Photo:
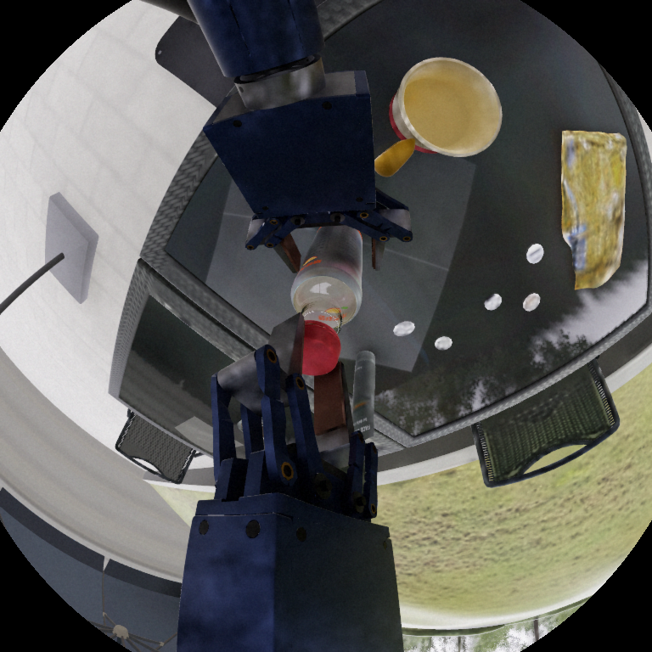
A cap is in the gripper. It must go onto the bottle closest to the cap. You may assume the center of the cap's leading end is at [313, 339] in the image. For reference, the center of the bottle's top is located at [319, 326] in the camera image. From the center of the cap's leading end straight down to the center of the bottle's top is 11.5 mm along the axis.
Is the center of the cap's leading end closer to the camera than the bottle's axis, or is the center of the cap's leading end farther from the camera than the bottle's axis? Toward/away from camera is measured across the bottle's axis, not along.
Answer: Farther
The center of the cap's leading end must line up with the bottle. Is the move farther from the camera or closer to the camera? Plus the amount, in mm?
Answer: Closer, 3 mm
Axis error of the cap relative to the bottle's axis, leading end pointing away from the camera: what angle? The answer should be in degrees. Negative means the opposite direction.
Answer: -1
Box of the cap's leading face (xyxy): [287, 318, 340, 357]
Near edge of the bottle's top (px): [323, 310]
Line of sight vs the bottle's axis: 41°
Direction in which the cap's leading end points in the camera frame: [0.12, -0.65, 0.75]
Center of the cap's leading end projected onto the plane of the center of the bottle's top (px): [315, 329]
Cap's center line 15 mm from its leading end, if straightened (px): [309, 355]
